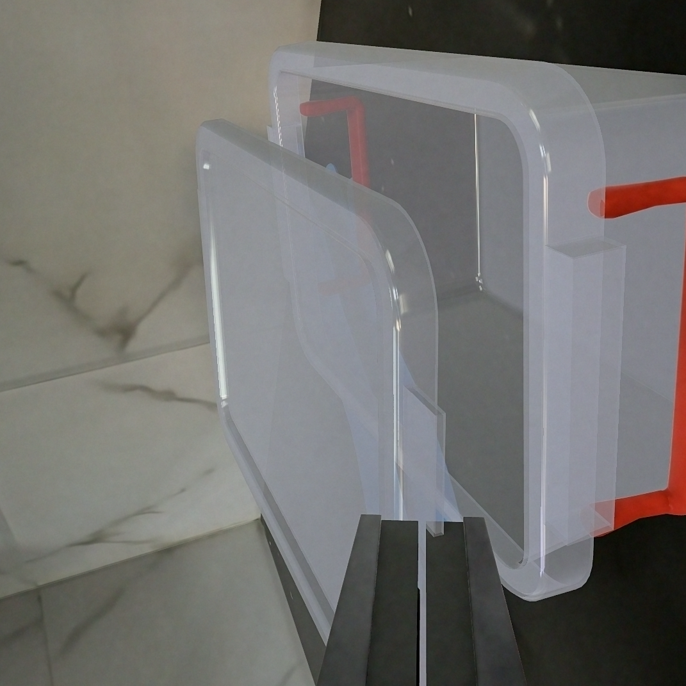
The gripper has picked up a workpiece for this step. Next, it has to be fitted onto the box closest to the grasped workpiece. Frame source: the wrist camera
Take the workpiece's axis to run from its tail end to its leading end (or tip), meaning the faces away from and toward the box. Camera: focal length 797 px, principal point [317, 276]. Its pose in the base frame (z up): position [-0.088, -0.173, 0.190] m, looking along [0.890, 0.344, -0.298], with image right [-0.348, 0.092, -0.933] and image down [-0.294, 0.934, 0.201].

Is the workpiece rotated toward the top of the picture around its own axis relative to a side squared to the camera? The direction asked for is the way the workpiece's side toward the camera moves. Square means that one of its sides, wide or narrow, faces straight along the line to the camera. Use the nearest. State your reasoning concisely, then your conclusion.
Across its leading end, its midline runs from [283, 147] to [302, 548]
Square to the camera, that would run from [257, 155] to [332, 587]
So it's rolled about 26° toward the bottom of the picture
So: No
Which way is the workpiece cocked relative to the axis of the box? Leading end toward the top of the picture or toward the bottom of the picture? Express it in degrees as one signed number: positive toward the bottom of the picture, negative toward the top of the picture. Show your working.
Leading end at [293, 364]
10 mm back along its center line: [264, 370]
If it were straight, that would be at [265, 372]
The difference has a component of 2.0 px toward the top of the picture
At about 3.06 px/mm, that's 2.0 / 3.06 = 0.7 mm
Its tail end leans asin(0.7 / 10) = 4° that way, so its leading end points toward the bottom of the picture
So: 4
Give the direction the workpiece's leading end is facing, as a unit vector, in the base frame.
[-0.02, 0.06, -1.00]
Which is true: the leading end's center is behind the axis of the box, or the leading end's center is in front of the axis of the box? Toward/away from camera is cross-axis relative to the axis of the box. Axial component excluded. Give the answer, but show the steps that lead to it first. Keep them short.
Leading end at [293, 364], box at [369, 271]
Gap along the axis ≈ 31.1 mm
Pushed straight on, it lands at [379, 343]
Its miss has a component of 7.2 px away from the viewer
Scale that way ≈ 1.05 px/mm
Offset = 7.2 / 1.05 = 6.9 mm
So: Behind
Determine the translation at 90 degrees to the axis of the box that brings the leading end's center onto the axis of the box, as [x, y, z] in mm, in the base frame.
[4.0, -25.3, 0.0]
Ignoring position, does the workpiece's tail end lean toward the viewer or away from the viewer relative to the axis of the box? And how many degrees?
Toward, 1°
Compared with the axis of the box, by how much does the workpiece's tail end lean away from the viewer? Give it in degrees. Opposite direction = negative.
-1
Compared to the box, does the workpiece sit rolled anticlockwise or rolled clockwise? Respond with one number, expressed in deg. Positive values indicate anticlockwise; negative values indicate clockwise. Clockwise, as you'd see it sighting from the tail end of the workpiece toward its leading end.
1
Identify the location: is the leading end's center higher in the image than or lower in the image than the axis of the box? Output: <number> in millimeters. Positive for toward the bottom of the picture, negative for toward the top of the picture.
24.7
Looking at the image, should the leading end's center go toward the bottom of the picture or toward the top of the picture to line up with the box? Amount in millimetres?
Up, 24.7 mm
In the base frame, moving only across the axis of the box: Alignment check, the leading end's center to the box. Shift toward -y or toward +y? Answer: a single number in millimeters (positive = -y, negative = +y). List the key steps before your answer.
Move toward the bottom of the picture ≈ -24.7 mm, along [-0.41, 0.91, 0.00]
Move away from the viewer ≈ -6.8 mm, along [0.91, 0.41, 0.00]
y: -24.7 × 0.91 + -6.8 × 0.41 = -25.3 mm
So: 25.3
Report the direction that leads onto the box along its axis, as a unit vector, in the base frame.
[0.00, 0.00, -1.00]
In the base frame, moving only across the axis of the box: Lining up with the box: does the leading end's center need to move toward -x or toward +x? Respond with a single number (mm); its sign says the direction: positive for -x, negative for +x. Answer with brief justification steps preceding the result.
Move toward the bottom of the picture ≈ -24.7 mm, along [-0.41, 0.91, 0.00]
Move away from the viewer ≈ -6.8 mm, along [0.91, 0.41, 0.00]
x: -24.7 × -0.41 + -6.8 × 0.91 = 3.9 mm
So: -3.9
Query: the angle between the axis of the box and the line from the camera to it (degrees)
69°
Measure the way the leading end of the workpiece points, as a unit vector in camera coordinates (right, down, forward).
[0.94, -0.14, 0.30]
